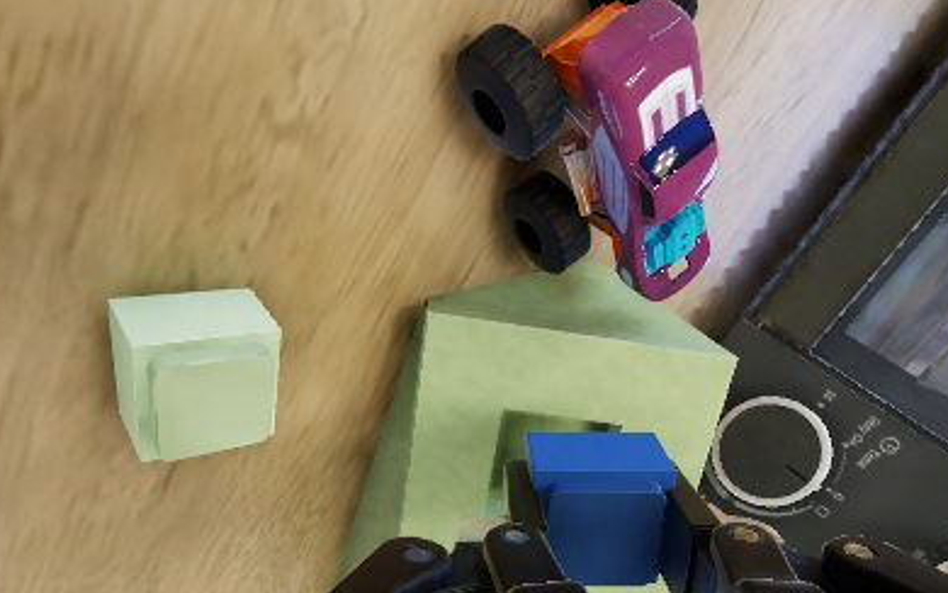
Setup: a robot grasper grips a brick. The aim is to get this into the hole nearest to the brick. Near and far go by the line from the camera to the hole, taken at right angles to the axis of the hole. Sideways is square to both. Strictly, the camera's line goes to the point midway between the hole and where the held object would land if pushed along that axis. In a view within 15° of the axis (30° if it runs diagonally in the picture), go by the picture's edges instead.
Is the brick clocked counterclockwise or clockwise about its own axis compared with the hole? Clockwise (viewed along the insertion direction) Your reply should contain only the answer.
counterclockwise
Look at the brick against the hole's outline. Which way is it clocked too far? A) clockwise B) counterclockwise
B
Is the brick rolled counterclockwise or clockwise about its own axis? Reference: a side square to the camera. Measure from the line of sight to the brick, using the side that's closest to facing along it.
clockwise
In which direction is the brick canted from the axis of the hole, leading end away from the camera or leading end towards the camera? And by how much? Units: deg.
towards, 5°
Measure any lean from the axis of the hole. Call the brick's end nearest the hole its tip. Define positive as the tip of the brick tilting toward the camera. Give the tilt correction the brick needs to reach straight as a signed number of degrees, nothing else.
-5
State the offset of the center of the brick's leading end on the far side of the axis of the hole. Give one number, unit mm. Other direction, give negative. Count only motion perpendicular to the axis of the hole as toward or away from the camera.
-5.3
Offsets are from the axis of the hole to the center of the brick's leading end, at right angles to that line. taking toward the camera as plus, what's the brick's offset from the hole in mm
+5.3 mm
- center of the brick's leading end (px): [585, 487]
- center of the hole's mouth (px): [551, 472]
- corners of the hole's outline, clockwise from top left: [502, 408], [622, 425], [595, 530], [483, 516]
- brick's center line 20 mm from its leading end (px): [599, 531]
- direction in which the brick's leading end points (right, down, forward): [-0.01, -0.46, 0.89]
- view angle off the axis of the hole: 26°
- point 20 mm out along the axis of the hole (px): [560, 502]
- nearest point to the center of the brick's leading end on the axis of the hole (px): [563, 512]
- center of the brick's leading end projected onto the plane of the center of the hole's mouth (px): [570, 448]
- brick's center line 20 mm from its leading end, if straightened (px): [600, 525]
